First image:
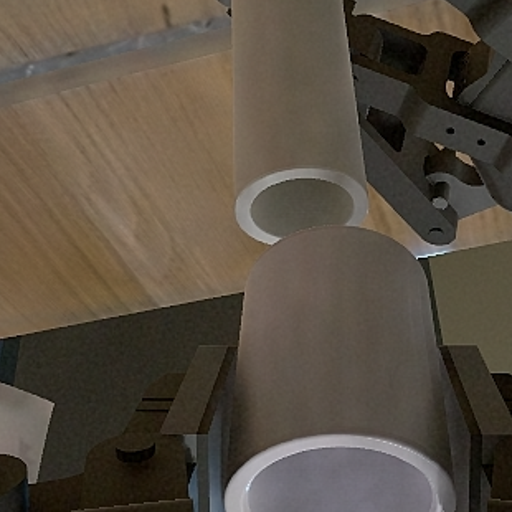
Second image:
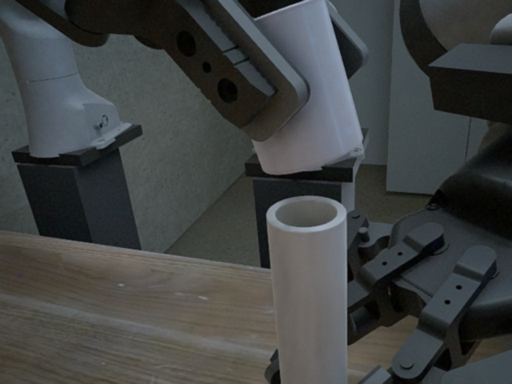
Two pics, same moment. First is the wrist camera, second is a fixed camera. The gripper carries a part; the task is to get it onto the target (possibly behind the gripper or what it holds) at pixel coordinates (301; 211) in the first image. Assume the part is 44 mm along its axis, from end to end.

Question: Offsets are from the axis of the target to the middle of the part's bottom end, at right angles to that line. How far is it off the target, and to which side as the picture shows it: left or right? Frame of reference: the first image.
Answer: 5.3 mm to the right

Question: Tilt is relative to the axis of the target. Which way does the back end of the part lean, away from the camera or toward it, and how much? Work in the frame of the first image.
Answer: Toward the camera, 15 degrees.

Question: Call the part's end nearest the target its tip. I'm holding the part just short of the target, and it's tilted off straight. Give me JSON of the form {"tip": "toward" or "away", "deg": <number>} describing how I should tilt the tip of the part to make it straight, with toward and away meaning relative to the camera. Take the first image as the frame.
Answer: {"tip": "toward", "deg": 15}

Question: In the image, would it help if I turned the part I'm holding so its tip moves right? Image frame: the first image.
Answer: No

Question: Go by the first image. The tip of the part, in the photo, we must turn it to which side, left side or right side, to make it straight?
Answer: left

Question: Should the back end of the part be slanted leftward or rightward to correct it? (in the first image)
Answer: It should be slanted rightward.
